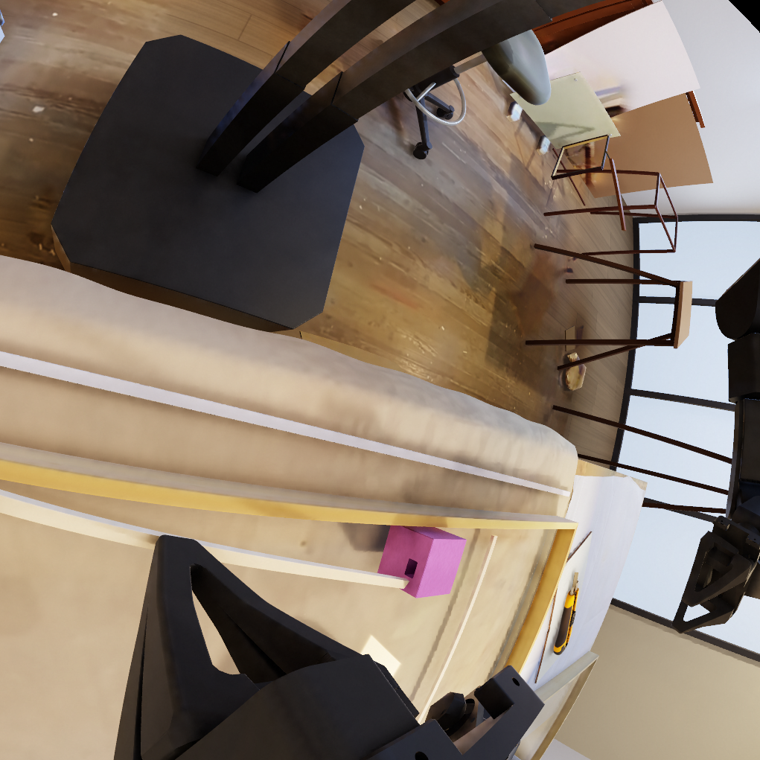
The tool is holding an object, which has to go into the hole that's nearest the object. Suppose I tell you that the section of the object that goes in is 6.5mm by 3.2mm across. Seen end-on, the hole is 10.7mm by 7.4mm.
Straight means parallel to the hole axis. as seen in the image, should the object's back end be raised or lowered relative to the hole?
it should be lowered.

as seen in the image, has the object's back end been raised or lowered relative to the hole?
it's been raised.

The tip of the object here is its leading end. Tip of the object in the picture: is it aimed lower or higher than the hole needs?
lower

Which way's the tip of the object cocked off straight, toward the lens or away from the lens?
Away

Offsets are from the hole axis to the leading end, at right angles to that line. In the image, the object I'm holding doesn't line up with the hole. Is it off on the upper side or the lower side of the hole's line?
lower

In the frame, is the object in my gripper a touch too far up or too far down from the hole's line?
down
